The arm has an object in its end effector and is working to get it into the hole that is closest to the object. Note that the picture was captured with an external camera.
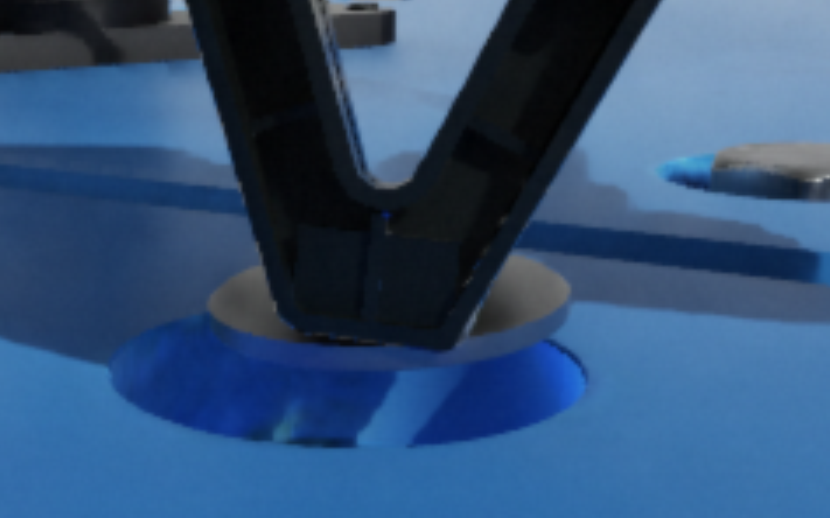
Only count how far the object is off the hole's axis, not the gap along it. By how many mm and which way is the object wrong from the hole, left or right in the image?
4 mm right

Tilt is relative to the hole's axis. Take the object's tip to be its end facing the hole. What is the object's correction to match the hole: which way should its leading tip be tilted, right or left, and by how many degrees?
Left, 3 degrees
